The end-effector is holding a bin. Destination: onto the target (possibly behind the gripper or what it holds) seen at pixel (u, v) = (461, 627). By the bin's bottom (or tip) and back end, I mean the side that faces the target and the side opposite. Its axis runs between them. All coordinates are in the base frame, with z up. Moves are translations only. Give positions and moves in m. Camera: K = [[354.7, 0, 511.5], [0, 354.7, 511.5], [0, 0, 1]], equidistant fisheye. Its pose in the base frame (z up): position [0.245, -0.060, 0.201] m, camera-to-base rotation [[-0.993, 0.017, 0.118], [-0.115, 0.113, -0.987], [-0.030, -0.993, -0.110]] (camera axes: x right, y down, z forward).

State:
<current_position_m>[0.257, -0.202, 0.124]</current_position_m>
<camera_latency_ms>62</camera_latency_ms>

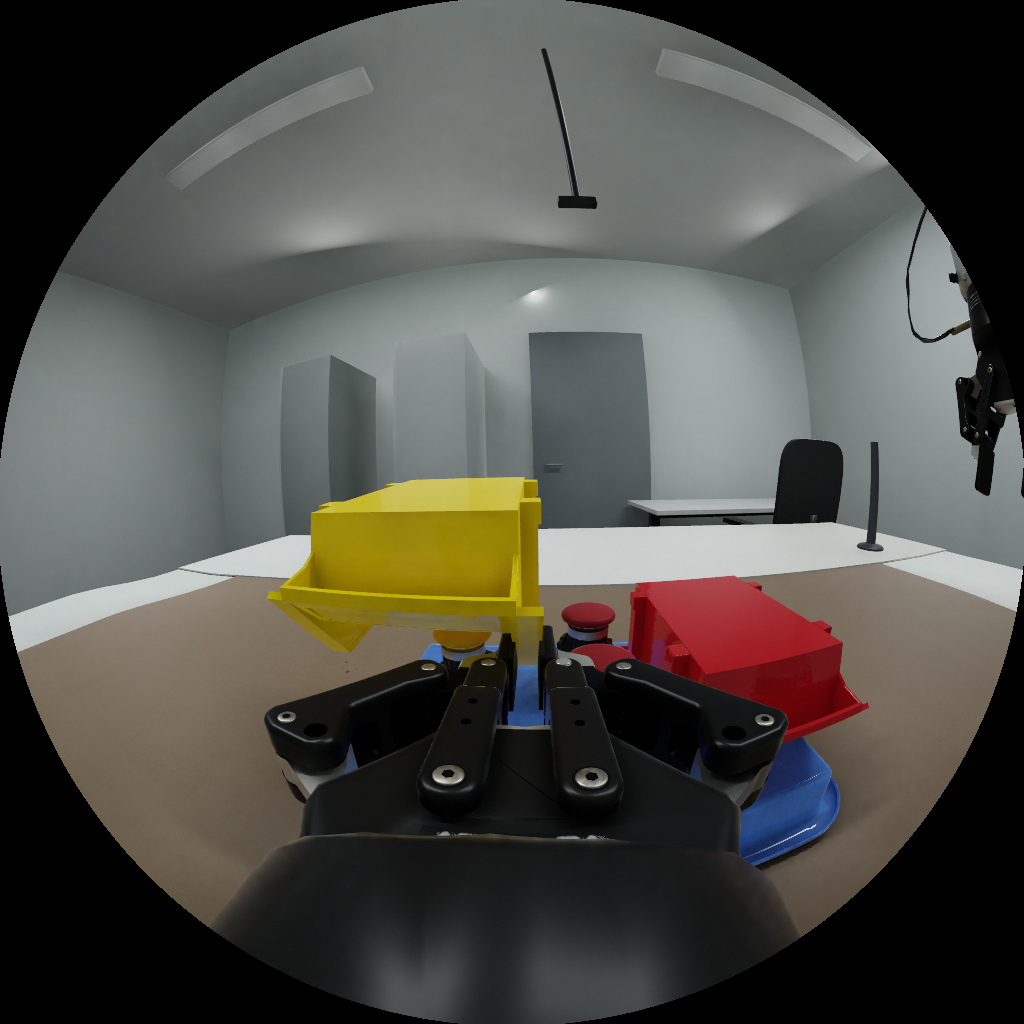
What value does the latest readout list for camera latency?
62 ms
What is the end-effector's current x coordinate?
0.257 m
